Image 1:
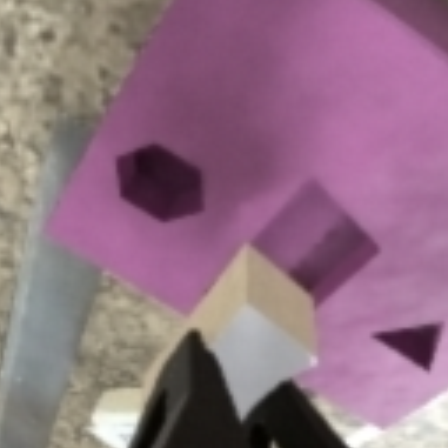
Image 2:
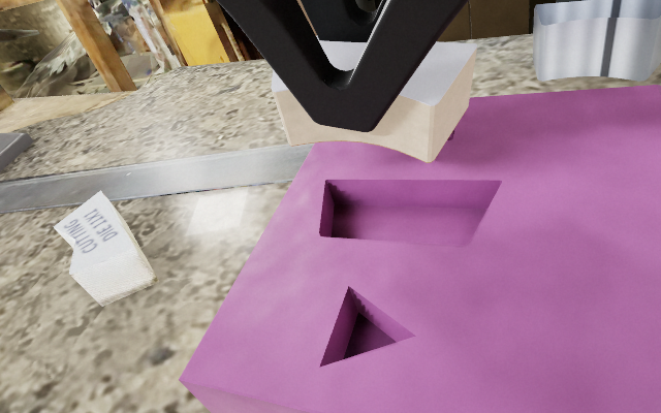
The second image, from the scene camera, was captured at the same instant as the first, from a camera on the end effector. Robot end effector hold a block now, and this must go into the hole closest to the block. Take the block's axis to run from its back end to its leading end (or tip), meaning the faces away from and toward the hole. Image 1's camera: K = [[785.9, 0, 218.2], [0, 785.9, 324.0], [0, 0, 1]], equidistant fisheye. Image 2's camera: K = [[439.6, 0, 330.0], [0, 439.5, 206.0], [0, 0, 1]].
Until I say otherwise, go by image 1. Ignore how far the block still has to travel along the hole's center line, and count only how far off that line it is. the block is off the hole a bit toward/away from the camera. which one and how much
away, 3.4 mm

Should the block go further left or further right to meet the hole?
right

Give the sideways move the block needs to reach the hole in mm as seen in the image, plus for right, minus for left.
+9.1 mm

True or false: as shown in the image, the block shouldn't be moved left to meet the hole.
True

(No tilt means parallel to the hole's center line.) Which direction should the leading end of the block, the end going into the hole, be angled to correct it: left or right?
right

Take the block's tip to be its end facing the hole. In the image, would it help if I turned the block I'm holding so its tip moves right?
Yes

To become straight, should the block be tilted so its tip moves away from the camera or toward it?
It should be tilted so its tip moves toward the camera.

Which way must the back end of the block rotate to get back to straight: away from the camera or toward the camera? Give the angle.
Away from the camera, 7°

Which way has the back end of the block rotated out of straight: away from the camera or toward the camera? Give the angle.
Toward the camera, 7°
